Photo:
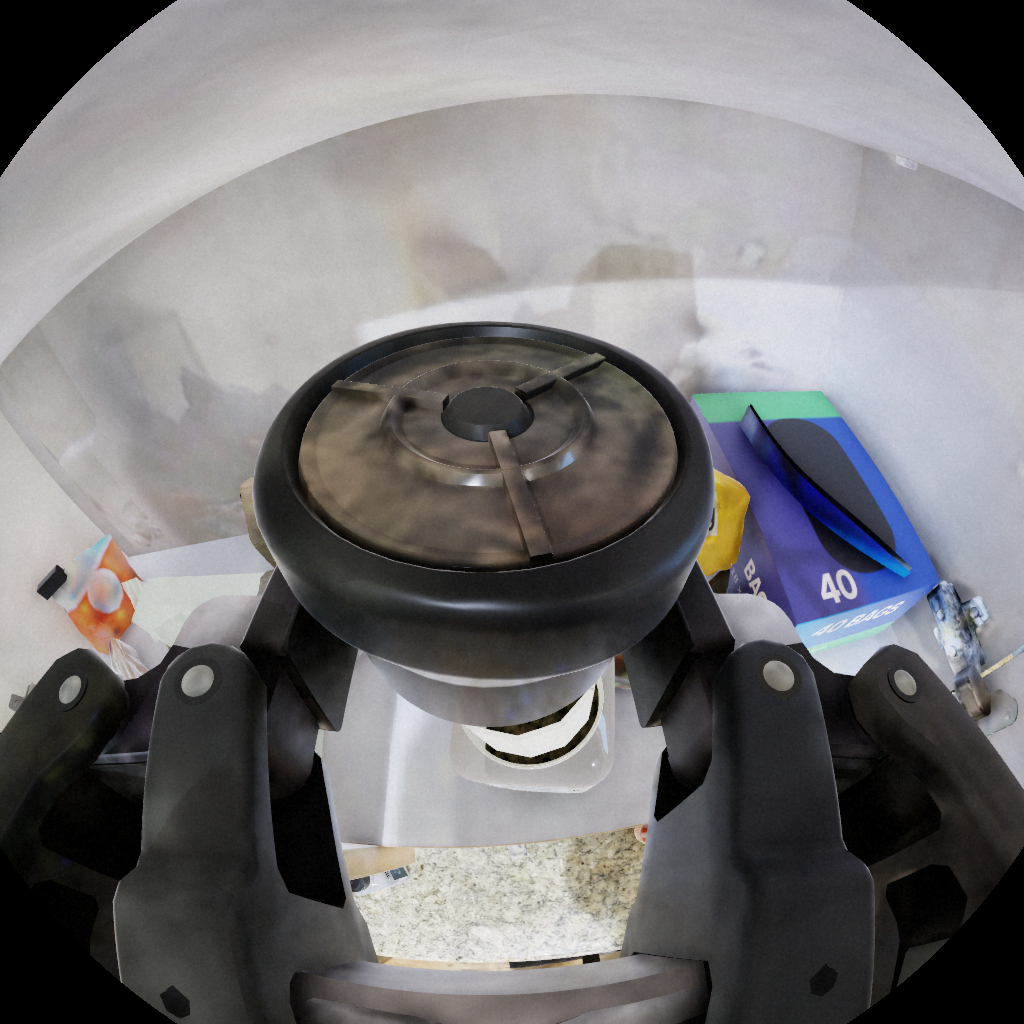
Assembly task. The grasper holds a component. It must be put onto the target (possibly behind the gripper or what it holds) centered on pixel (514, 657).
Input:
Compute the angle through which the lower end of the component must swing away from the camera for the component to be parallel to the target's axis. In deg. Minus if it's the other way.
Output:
1
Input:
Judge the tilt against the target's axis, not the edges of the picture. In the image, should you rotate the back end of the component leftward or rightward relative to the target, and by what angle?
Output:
Leftward, 9°
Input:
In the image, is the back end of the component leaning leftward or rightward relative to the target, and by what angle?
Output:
Rightward, 9°
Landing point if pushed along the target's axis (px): (514, 658)
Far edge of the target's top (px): (489, 588)
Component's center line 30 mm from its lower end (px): (488, 462)
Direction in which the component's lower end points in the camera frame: [-0.02, 0.69, 0.73]
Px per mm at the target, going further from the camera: 3.8
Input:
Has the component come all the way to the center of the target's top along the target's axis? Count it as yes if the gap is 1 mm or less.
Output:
No
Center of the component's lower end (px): (491, 595)
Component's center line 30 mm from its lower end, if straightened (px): (450, 474)
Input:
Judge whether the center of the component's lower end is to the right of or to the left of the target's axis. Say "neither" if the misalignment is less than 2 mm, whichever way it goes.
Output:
neither
